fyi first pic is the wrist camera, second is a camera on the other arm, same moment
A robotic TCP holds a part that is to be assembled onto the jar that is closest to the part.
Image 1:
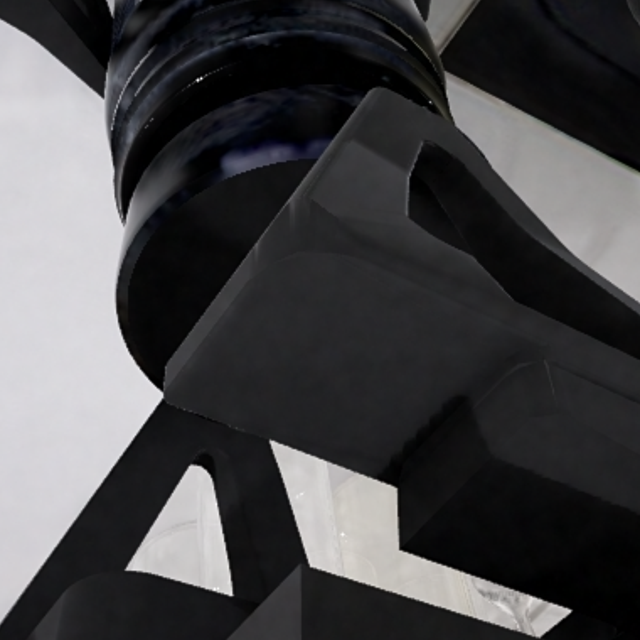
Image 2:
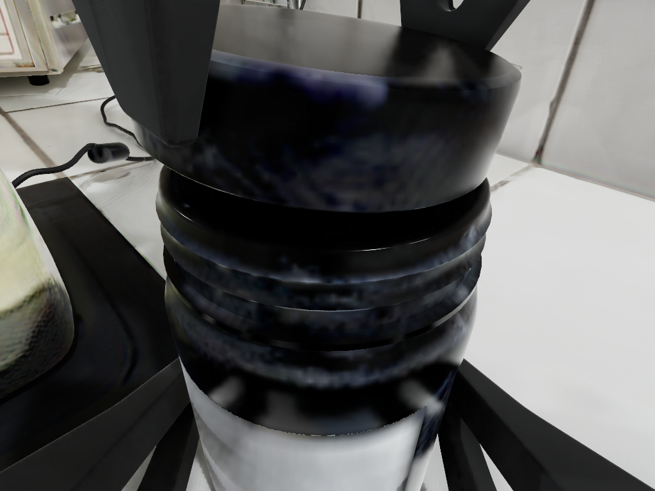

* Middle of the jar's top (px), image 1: (296, 198)
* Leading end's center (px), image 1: (320, 244)
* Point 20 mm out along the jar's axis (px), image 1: (310, 276)
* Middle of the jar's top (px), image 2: (324, 161)
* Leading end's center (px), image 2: (317, 128)
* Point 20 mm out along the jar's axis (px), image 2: (327, 39)
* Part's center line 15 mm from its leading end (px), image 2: (327, 43)
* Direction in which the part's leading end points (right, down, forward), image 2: [-0.12, 0.81, 0.57]
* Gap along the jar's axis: 3 mm
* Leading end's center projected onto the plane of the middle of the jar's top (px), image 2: (317, 145)
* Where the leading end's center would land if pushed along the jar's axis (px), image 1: (317, 231)

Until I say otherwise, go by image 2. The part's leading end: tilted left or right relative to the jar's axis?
Left

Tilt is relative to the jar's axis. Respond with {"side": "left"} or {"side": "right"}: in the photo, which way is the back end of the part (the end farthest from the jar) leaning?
{"side": "right"}

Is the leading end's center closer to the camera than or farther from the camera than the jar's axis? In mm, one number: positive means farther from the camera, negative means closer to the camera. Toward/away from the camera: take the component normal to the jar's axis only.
8

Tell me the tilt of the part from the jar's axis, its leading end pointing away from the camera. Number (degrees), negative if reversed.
1

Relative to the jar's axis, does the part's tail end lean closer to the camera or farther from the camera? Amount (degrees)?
Closer, 1°

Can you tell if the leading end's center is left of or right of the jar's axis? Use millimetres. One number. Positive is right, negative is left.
-1

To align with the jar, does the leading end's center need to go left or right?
Right

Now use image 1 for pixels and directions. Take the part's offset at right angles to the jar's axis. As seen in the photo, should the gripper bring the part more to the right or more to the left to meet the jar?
It should bring it more to the left.

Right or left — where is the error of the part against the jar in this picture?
Right
